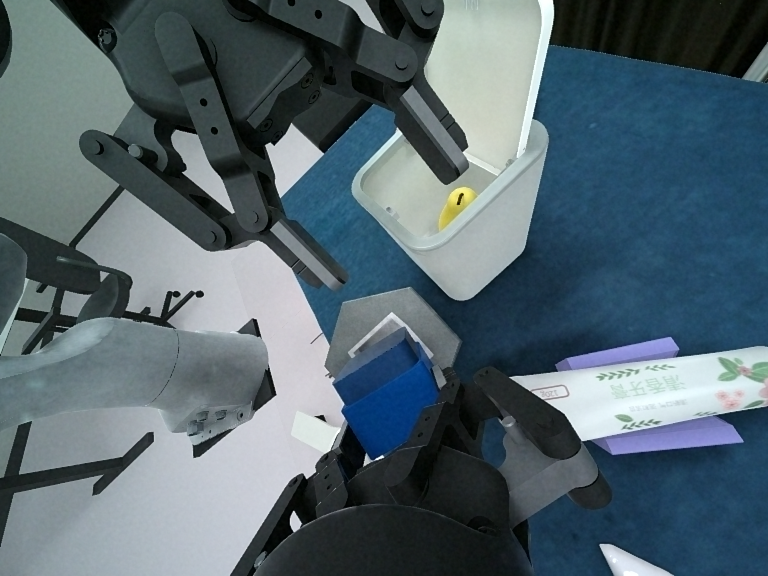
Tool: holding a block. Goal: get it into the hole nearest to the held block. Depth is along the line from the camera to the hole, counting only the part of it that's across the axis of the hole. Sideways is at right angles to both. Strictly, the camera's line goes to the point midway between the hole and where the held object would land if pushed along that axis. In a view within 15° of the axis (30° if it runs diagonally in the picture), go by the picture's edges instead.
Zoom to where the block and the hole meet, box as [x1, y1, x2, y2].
[300, 240, 490, 430]
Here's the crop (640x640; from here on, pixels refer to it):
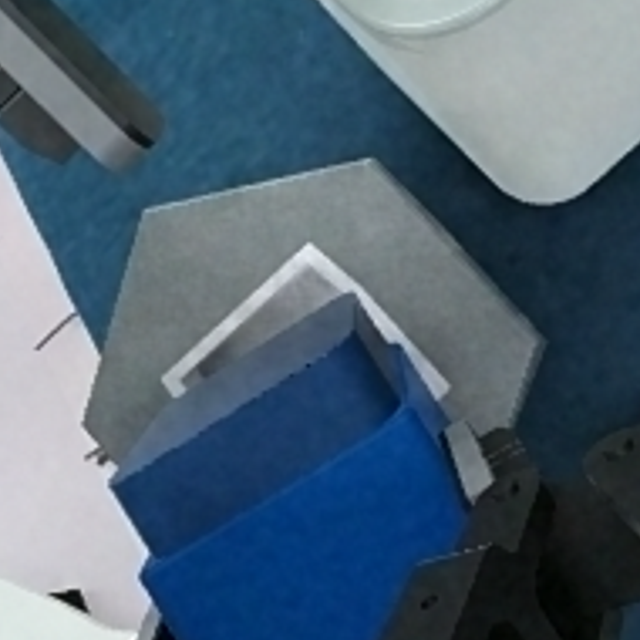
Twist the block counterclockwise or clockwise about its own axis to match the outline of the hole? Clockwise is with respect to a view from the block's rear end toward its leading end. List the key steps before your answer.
Across its leading end, its midline runs from (214, 496) to (417, 372)
Matched to the hole, that would run from (227, 513) to (404, 354)
So it's rolled about 10° clockwise
=> counterclockwise
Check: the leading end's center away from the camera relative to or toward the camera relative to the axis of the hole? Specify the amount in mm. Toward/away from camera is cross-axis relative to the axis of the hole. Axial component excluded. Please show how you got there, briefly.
Leading end at (315, 434), hole at (299, 385)
Gap along the axis ≈ 64.2 mm
Pushed straight in, it lands at (339, 369)
Its miss has a component of 31.8 px toward the camera
Scale that way ≈ 2.85 px/mm
Offset = 31.8 / 2.85 = 11.2 mm
=> toward, 11.2 mm
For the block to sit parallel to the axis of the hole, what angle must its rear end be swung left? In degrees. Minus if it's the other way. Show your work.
Leading end at (315, 434)
50 mm back along its center line: (304, 515)
If it were straight, that would be at (284, 517)
The difference has a component of 17.9 px right
At about 4.91 px/mm, that's 17.9 / 4.91 = 3.6 mm
Its rear end leans asin(3.6 / 50) = 4° that way, so its leading end points left
=> +4
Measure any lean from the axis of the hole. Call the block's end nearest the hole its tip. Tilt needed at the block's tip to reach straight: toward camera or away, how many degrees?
Toward, 3°
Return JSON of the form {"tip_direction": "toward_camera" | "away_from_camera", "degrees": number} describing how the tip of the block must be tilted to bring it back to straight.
{"tip_direction": "toward_camera", "degrees": 3}
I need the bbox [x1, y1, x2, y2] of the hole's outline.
[174, 257, 430, 512]
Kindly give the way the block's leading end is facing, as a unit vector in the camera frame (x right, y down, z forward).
[0.08, -0.01, 1.00]
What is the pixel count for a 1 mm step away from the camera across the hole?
2.8
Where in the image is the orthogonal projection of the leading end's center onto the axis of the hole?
(263, 454)
